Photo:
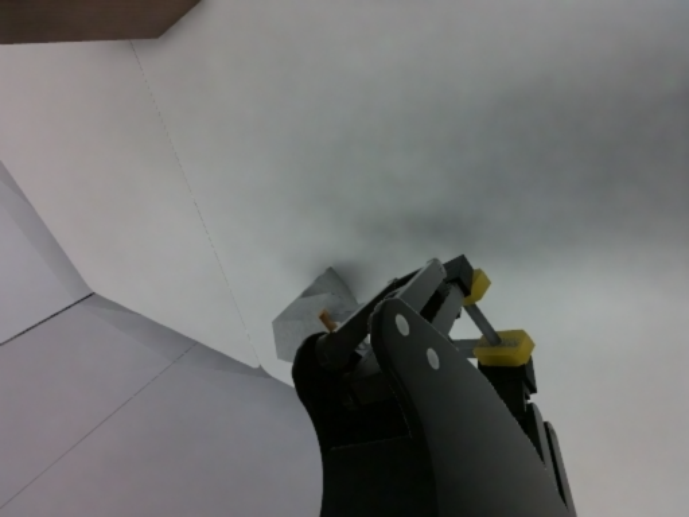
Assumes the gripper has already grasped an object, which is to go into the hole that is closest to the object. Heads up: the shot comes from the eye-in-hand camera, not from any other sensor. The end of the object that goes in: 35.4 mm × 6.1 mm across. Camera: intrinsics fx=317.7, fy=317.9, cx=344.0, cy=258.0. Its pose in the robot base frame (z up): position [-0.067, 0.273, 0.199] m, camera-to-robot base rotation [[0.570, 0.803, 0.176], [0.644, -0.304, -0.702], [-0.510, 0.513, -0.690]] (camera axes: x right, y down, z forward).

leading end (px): [342, 334]
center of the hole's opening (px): [337, 334]
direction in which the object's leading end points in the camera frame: [-0.48, 0.25, 0.84]
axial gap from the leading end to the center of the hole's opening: 2.8 mm
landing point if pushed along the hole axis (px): [340, 334]
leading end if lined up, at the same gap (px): [339, 334]
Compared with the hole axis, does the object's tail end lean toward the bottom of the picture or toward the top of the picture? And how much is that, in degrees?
up, 3.5°
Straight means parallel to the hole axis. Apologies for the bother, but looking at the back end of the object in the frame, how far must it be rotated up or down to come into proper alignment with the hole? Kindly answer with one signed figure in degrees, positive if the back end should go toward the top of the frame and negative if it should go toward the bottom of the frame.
-3.5°
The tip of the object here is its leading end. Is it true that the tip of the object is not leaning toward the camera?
Yes
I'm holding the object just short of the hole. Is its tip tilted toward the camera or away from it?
Away from the camera.
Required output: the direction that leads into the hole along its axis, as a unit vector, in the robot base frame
[0.00, -0.98, -0.22]
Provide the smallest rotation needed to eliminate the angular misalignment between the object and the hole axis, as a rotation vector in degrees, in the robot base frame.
[1, 1, -4]
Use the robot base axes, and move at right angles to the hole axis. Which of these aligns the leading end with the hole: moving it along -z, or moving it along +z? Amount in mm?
+z, 1.6 mm
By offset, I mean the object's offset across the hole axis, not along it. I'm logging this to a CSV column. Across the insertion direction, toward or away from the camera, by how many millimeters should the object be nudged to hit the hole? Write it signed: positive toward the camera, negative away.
2.1
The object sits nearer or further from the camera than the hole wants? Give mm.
Further, 2.1 mm.
